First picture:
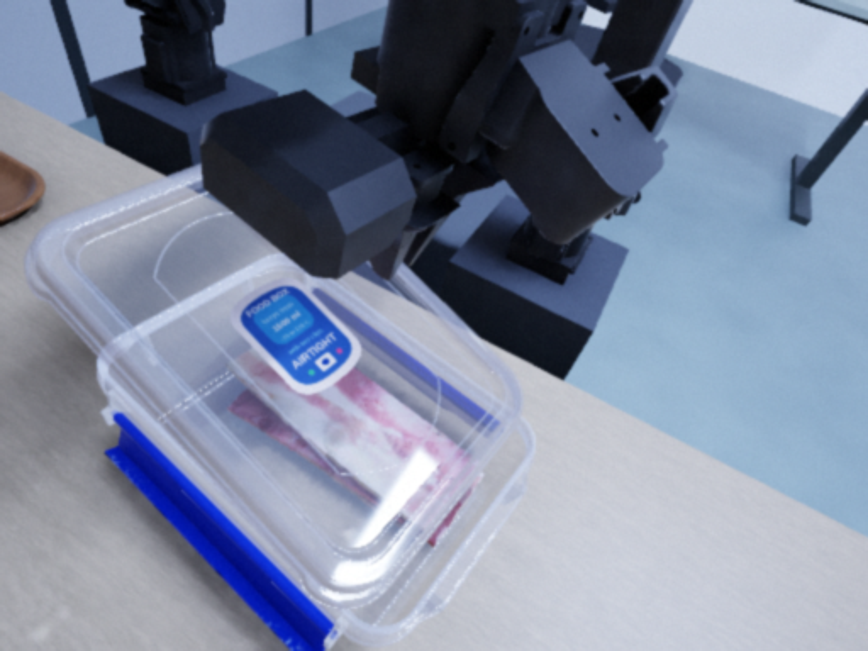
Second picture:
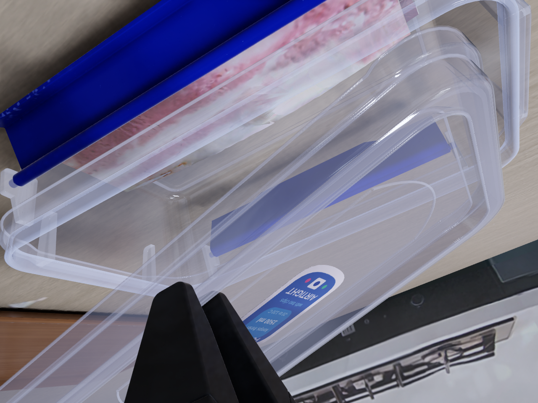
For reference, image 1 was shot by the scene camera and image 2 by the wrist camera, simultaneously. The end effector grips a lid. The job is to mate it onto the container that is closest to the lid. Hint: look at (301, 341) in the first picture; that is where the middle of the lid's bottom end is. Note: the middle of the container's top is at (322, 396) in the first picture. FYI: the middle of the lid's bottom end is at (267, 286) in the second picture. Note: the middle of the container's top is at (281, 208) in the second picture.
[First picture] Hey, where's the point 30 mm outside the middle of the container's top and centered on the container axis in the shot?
(323, 360)
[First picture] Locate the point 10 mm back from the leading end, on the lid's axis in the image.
(305, 331)
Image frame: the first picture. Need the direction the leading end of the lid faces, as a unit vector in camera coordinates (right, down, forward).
[-0.38, 0.49, 0.78]
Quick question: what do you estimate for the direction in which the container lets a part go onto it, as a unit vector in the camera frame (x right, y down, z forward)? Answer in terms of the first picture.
[-0.18, 0.66, 0.73]
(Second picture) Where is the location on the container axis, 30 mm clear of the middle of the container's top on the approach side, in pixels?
(300, 272)
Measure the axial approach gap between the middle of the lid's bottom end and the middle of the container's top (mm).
30.4
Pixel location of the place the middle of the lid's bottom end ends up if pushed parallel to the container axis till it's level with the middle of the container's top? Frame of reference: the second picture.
(251, 222)
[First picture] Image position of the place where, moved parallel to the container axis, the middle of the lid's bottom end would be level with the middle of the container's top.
(301, 379)
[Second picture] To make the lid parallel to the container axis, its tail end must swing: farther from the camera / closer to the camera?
farther
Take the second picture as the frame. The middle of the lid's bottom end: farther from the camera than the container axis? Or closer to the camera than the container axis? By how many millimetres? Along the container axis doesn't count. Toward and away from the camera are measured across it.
5.7 mm farther
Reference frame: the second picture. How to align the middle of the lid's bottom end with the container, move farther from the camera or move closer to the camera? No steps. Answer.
closer
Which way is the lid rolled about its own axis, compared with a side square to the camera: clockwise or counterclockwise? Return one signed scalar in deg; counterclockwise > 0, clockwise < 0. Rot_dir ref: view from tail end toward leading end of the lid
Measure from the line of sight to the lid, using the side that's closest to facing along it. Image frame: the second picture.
19
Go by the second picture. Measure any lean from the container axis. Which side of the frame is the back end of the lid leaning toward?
Right
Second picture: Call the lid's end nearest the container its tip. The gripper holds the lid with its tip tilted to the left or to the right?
The tip is tilted to the left.
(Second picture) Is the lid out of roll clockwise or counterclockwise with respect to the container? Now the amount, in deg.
0°
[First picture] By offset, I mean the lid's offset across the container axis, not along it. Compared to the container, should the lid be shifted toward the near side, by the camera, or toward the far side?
Toward the near side, 11.0 mm.
